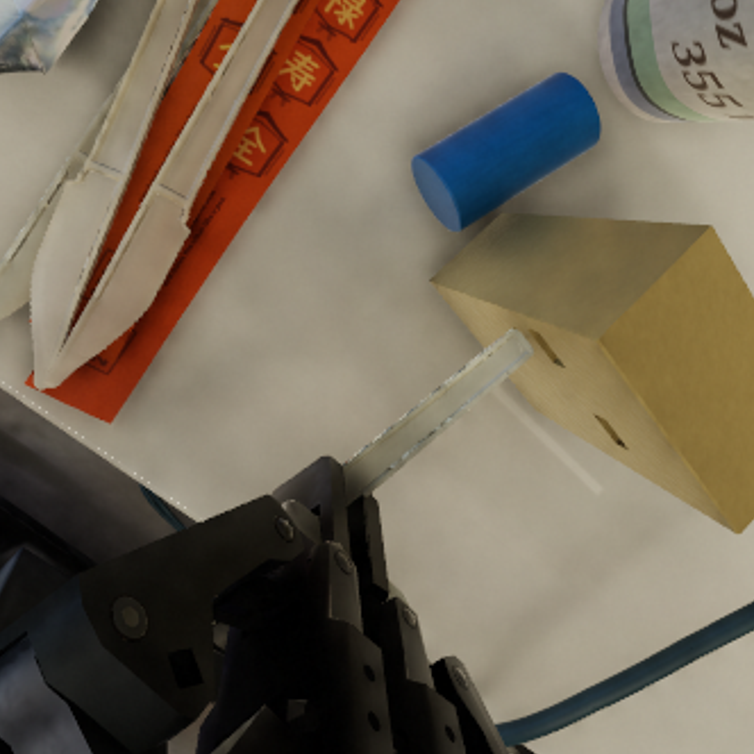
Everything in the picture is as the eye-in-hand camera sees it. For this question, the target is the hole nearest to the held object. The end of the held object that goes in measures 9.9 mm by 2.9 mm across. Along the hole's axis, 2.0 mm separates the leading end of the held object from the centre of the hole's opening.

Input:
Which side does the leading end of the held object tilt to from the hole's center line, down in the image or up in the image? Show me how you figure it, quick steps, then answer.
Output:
Leading end at (525, 338)
50 mm back along its center line: (387, 453)
If it were straight, that would be at (394, 466)
The difference has a component of 15.2 px up in the image
At about 3.68 px/mm, that's 15.2 / 3.68 = 4.1 mm
Its back end leans asin(4.1 / 50) = 5° that way, so its leading end points down in the image
=> Down
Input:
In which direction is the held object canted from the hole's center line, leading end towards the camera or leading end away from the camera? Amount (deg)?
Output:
Towards, 10°
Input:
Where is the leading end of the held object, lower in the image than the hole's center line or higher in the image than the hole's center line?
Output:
Higher
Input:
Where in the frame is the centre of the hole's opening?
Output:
(546, 348)
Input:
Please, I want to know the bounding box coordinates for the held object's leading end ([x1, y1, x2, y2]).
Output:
[513, 325, 537, 352]
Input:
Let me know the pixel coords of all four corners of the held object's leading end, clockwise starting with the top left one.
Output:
(513, 325), (515, 326), (537, 352), (535, 351)
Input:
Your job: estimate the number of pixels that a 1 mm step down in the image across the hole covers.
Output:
3.7
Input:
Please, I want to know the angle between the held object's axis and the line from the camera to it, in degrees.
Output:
87°
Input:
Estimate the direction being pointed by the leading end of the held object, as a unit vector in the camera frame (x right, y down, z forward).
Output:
[0.77, -0.64, -0.02]
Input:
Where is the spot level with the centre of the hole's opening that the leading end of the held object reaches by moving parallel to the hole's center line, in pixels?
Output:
(530, 333)
